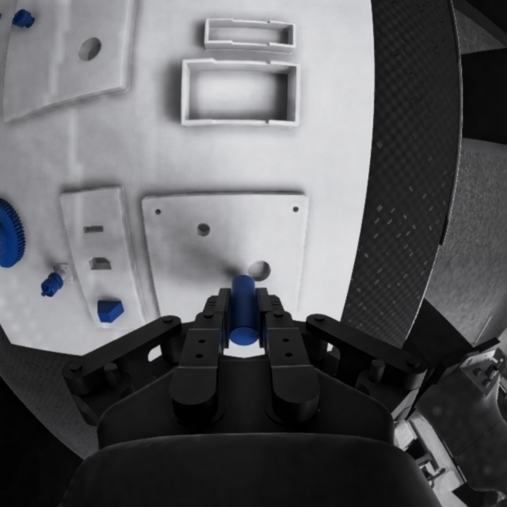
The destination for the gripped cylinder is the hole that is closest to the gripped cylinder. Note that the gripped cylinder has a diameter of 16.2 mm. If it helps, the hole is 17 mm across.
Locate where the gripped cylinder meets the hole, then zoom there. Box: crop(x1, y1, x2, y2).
crop(190, 210, 300, 320)
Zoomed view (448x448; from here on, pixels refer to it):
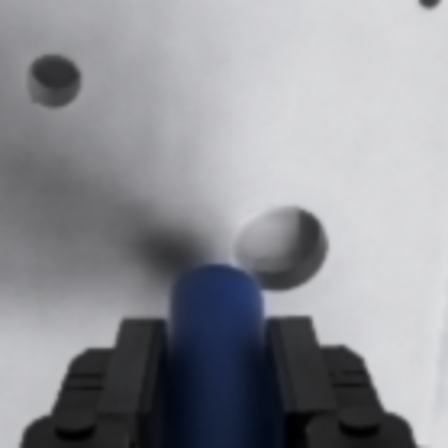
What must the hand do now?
Swing the gripped cylinder's tail end 5 deg right and 3 deg toward the camera, pivoting on its leading end. Shift the gripped cylinder 12 mm right and 2 mm toward the camera. Then guide it straight in.
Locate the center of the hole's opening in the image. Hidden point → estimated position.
x=279, y=249
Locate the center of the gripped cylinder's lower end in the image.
x=216, y=302
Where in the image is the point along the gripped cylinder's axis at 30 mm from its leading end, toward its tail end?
x=217, y=420
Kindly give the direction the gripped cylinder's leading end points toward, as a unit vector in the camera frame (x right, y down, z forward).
[-0.04, -0.48, 0.88]
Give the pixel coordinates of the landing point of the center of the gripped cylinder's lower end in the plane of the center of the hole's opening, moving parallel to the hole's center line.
x=212, y=275
